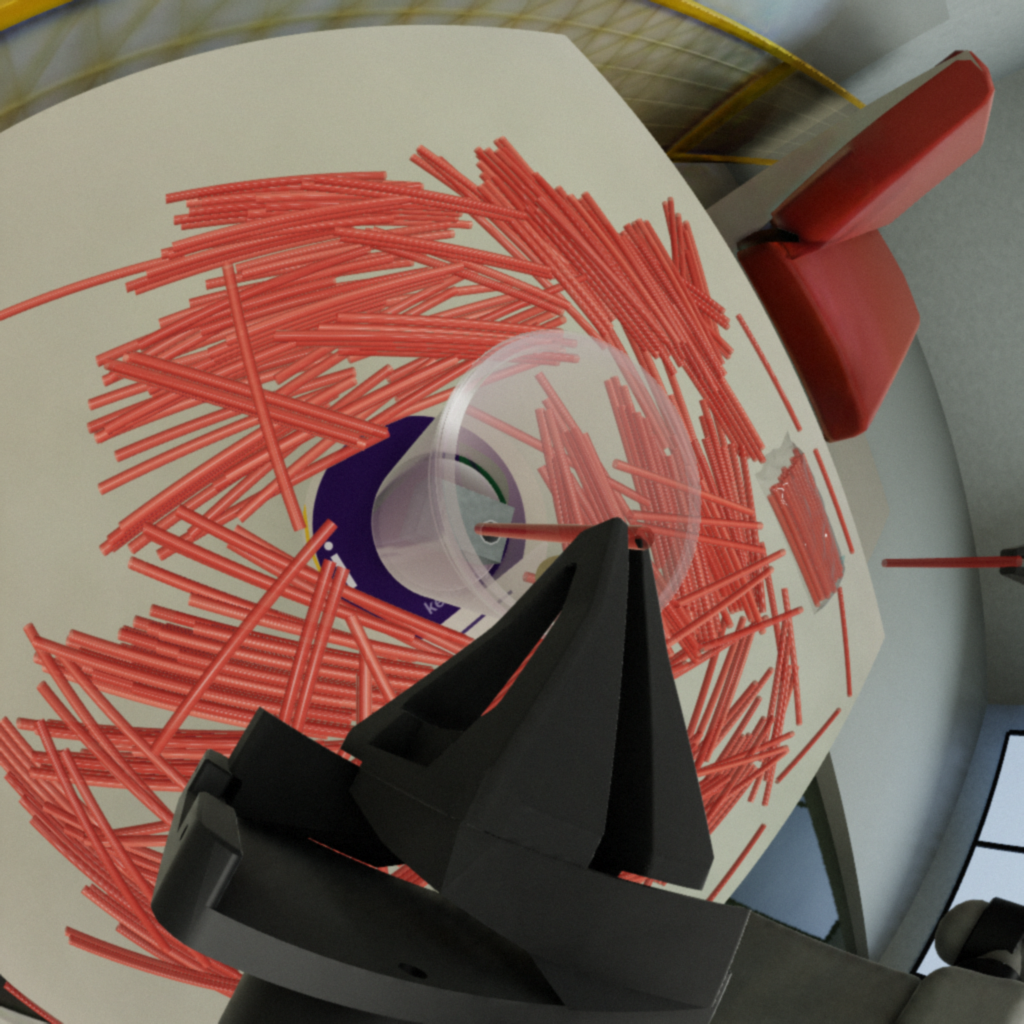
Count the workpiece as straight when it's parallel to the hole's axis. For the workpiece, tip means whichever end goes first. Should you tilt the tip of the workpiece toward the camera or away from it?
toward
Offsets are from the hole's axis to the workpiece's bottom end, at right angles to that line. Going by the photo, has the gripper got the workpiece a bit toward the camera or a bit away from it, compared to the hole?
A bit toward the camera, 6 mm.
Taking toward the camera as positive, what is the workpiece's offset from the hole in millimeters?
6 mm
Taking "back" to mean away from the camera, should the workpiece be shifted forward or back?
back
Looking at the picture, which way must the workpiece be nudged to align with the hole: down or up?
Down
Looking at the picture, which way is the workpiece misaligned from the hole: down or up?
Up
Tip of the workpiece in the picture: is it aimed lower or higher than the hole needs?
higher
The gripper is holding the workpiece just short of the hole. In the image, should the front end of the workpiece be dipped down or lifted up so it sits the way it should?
down
